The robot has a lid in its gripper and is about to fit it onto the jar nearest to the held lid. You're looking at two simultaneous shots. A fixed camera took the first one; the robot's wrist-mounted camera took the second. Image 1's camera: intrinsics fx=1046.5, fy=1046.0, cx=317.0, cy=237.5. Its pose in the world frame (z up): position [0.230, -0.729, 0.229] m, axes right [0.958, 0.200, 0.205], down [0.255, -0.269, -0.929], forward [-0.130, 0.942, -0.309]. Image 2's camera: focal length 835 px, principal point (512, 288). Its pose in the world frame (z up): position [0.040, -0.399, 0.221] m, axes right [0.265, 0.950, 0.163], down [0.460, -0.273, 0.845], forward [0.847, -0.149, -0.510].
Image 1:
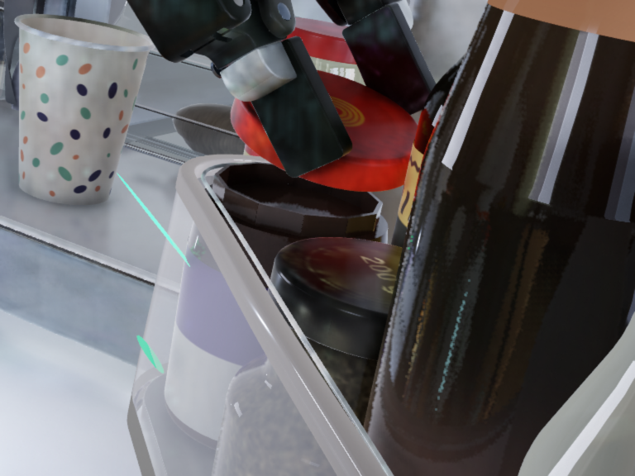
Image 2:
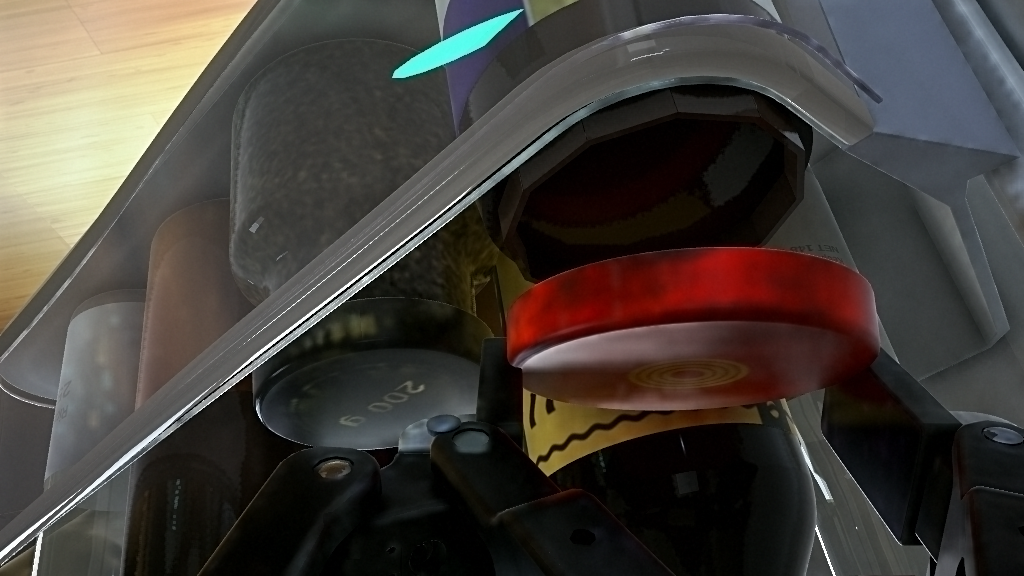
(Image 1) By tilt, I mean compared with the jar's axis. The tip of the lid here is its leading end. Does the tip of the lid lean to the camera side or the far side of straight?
It leans to the far side, by 13°.
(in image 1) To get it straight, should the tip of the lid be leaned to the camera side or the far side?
Lean it 13° to the camera side.
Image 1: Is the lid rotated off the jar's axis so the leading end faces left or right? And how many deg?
left, 6°
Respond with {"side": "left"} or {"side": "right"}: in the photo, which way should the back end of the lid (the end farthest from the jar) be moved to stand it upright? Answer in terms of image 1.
{"side": "left"}
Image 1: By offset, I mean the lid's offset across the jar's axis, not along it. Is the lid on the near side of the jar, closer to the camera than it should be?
Yes
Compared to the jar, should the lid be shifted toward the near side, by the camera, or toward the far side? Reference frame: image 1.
Toward the far side, 0.9 mm.
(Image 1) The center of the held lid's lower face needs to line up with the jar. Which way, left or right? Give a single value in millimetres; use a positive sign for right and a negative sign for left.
-4.3
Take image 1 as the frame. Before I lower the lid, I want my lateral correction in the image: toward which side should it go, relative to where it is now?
The left.
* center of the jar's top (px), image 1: (300, 187)
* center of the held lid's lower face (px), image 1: (323, 139)
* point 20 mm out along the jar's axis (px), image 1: (312, 130)
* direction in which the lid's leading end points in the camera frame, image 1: [-0.29, 0.81, 0.51]
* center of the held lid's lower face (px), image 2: (682, 315)
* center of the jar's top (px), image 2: (656, 221)
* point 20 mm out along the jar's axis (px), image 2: (684, 313)
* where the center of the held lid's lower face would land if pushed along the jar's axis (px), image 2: (657, 234)
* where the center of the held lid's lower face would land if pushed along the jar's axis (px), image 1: (312, 191)
